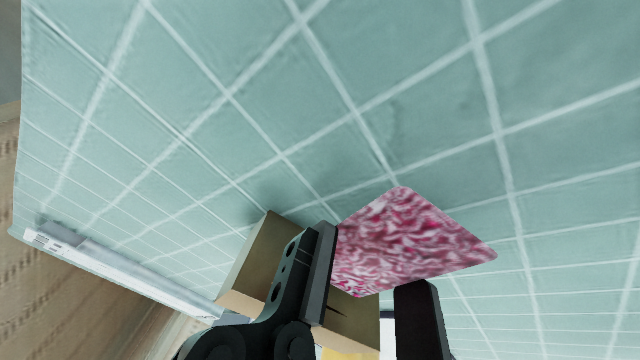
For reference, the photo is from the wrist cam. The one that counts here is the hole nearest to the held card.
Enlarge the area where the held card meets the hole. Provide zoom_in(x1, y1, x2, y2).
zoom_in(220, 60, 520, 360)
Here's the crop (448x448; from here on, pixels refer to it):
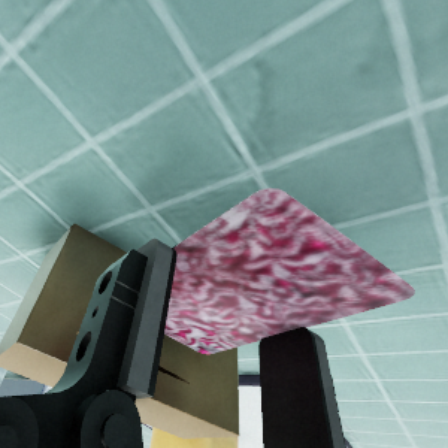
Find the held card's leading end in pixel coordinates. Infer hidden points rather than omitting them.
x=152, y=328
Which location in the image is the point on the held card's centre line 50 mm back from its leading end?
x=241, y=290
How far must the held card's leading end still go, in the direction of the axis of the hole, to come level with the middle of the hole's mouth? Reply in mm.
14.2 mm
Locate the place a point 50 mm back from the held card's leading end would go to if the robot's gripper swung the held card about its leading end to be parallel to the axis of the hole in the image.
x=240, y=289
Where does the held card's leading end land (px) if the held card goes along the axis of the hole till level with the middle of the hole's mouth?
x=134, y=336
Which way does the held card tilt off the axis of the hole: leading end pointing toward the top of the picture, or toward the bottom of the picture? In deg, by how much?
Up, 1°
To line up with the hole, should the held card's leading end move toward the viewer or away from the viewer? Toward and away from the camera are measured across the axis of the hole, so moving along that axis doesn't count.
Toward
